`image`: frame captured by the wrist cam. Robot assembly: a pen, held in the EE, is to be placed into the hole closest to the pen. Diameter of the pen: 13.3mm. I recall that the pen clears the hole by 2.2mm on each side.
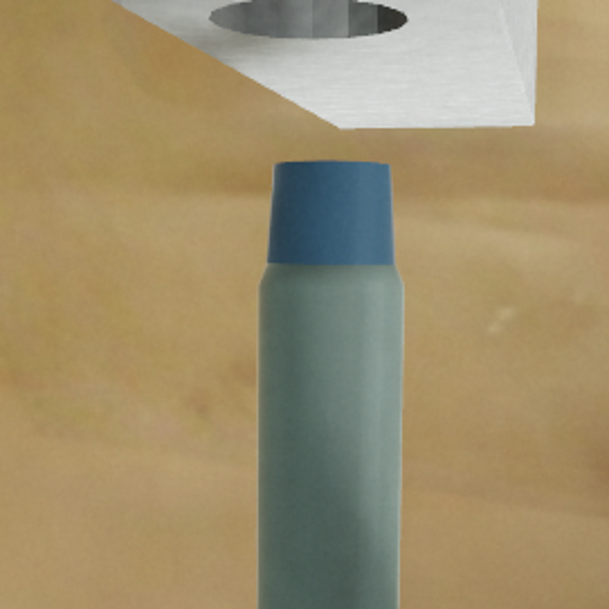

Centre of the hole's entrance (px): [308, 20]
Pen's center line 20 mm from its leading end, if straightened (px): [329, 382]
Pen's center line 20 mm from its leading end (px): [329, 382]
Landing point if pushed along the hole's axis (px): [333, 21]
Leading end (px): [331, 165]
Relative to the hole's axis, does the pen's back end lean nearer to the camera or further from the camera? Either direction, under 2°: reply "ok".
ok
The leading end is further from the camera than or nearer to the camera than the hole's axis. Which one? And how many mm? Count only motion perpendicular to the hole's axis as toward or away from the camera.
0.5 mm further
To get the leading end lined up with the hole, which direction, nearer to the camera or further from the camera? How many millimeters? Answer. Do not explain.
0.5 mm nearer
